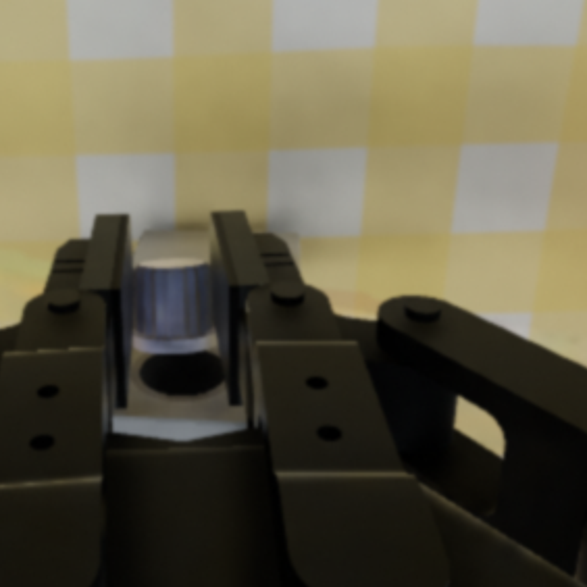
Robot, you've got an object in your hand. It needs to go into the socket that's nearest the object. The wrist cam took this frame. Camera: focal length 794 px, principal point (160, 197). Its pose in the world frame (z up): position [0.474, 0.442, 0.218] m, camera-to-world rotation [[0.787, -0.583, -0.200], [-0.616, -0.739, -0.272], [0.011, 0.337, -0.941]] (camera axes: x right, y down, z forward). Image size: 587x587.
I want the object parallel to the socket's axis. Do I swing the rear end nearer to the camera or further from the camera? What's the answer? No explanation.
Nearer
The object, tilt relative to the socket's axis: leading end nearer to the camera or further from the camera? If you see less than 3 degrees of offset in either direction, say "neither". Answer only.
Nearer
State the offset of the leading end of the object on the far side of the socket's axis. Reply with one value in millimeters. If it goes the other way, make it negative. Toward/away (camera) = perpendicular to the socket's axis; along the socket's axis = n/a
0
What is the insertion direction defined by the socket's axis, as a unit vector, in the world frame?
[-0.58, -0.81, 0.00]
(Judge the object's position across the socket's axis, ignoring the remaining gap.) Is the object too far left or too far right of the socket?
left
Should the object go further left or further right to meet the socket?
right
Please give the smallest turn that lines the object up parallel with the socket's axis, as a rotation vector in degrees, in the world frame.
[14, -10, 0]
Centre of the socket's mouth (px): (183, 370)
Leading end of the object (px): (175, 343)
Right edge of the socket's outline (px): (227, 369)
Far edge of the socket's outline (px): (182, 348)
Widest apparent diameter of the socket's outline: 88 px
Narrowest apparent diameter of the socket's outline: 48 px
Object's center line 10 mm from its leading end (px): (173, 294)
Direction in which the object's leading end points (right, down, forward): [0.04, 1.00, 0.05]
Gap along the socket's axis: 6 mm
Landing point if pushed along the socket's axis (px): (176, 371)
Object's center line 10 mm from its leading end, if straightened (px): (173, 299)
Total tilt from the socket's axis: 17 degrees
